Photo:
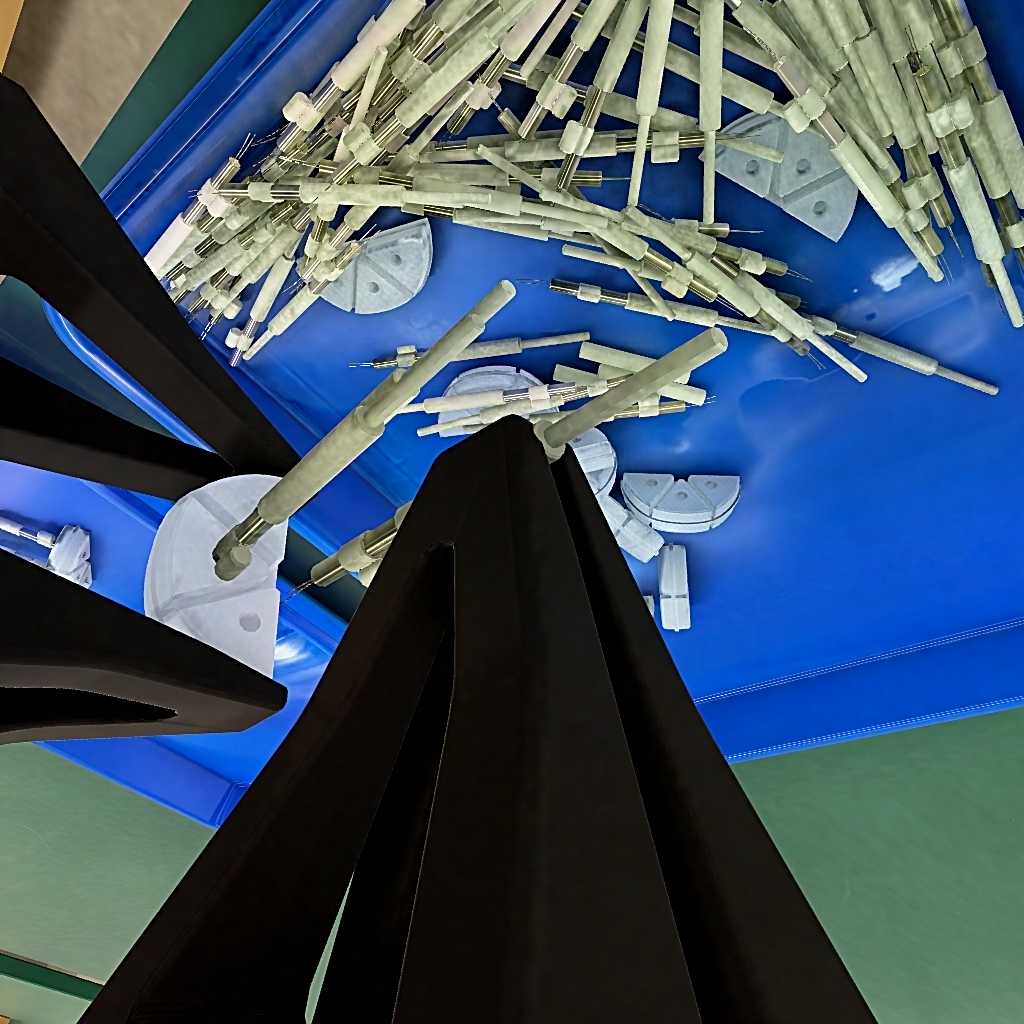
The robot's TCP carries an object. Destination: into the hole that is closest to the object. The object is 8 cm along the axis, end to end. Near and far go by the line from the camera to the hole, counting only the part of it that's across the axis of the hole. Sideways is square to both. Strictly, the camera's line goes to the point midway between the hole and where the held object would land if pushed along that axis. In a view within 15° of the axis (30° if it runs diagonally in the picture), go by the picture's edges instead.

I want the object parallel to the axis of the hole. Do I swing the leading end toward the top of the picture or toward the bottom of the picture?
down

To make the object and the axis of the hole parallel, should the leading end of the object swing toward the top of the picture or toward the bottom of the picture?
down

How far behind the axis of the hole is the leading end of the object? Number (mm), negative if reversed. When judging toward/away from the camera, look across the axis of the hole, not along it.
2.5

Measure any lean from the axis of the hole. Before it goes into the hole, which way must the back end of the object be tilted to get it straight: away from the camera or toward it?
The back end must be tilted 5° away from the camera.
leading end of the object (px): (283, 598)
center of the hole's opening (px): (248, 621)
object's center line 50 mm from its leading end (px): (493, 474)
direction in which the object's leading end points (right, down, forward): [-0.67, 0.36, 0.65]
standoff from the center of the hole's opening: 7.2 mm
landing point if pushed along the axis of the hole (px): (261, 615)
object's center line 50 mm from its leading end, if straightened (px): (496, 437)
